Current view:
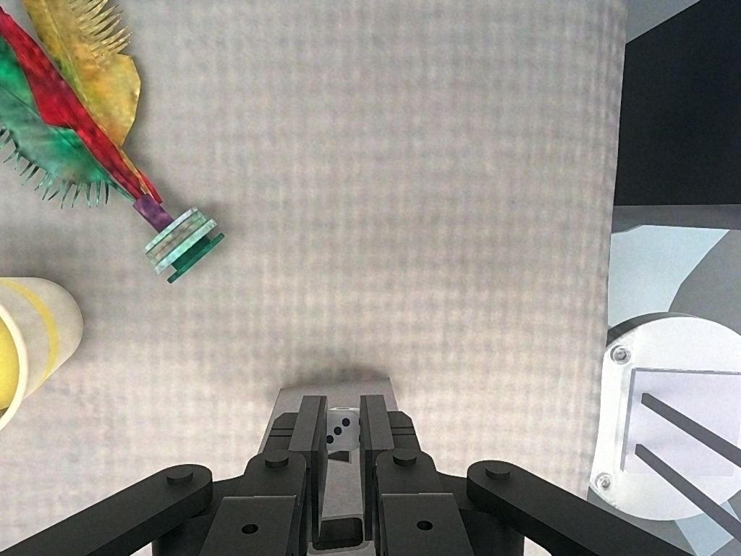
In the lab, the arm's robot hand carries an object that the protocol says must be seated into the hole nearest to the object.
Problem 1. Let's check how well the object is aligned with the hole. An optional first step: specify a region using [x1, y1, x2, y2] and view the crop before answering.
[230, 316, 470, 556]
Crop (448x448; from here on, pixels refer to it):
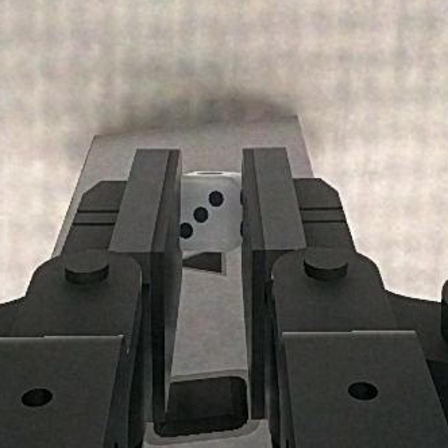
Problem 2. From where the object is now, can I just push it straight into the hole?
Not yet. Tilt the object's tail end 6 degrees to the left and 16 degrees toward the viewer, pivoting on its leading end. Turn it 13 degrees anticlockwise, as seen from its tail end. Shift the object 3.8 mm to the left. Then slide it straight in.
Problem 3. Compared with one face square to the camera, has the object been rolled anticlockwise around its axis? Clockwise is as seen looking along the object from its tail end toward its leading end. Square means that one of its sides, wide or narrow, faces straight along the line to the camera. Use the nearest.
no
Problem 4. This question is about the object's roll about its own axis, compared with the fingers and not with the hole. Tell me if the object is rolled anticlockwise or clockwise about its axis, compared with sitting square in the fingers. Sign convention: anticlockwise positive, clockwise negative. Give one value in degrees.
-14
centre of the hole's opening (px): [201, 405]
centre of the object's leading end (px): [210, 248]
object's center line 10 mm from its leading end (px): [210, 181]
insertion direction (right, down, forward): [0.09, 0.99, 0.13]
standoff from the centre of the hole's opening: 25.7 mm
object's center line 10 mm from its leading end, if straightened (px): [203, 186]
